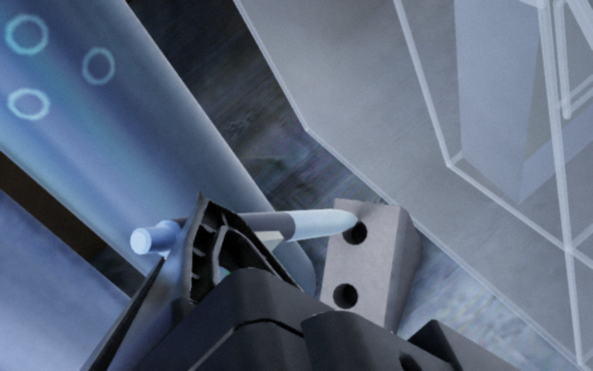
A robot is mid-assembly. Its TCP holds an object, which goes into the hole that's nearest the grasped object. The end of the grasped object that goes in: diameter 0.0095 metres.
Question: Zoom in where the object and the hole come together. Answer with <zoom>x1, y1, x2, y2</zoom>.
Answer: <zoom>310, 180, 410, 280</zoom>
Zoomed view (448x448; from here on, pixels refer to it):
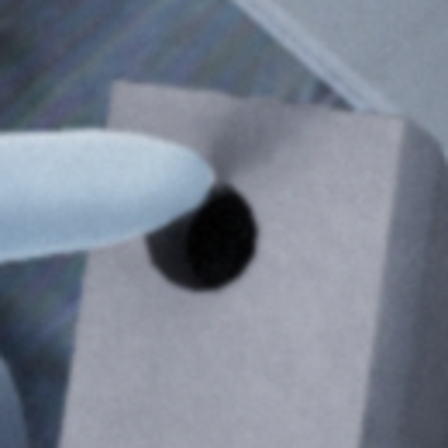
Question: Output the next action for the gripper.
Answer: Swing the object's tail end 9 degrees to the right and 6 degrees toward the top of the picture, pivoting on its leading end. Move the object 6 mm toward the bottom of the picture. Then slide it straight in.
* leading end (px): (202, 177)
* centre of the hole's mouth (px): (201, 234)
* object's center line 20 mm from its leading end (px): (129, 184)
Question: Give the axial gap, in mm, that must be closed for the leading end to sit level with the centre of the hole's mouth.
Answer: Unclear from nearly end-on: roughly 0 to 6 mm. A side view would settle it.
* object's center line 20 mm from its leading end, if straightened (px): (162, 161)
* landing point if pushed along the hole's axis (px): (204, 178)
